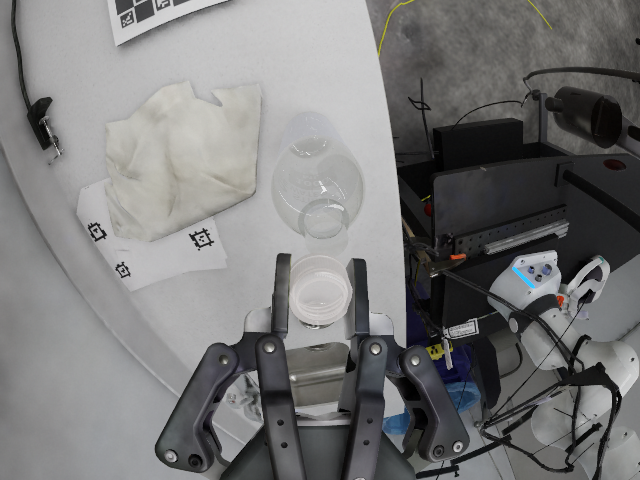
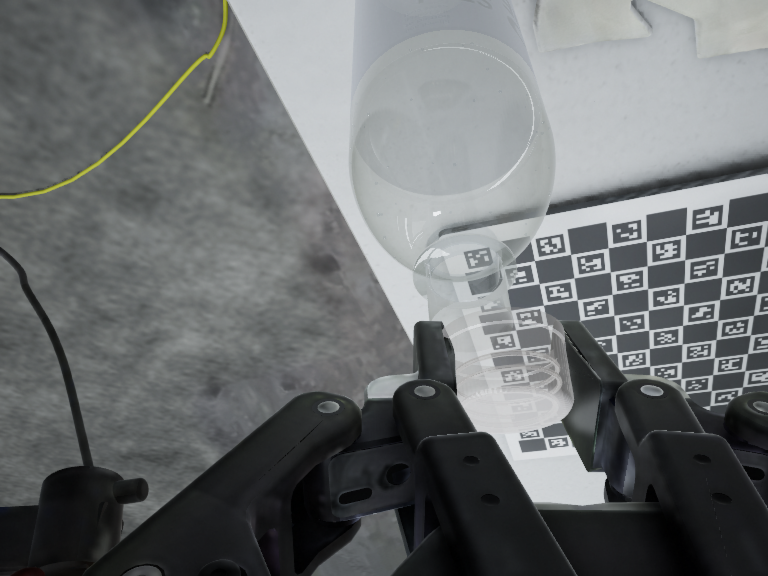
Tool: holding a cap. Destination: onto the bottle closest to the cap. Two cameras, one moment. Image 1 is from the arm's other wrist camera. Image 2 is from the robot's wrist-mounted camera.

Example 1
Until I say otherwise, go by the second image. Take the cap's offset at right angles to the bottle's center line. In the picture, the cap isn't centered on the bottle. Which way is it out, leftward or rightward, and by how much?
Rightward, 7 mm
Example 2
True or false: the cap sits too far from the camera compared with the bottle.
False
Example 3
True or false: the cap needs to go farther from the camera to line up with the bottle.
True
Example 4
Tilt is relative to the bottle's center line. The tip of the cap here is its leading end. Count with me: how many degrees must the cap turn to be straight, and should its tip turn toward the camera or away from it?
10 degrees, away from the camera.
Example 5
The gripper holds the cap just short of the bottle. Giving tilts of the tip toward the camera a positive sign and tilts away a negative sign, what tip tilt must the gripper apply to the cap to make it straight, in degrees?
-10°
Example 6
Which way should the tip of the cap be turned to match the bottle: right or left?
Left
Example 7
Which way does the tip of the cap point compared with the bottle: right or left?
Right
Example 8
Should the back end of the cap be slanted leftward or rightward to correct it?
It should be slanted rightward.
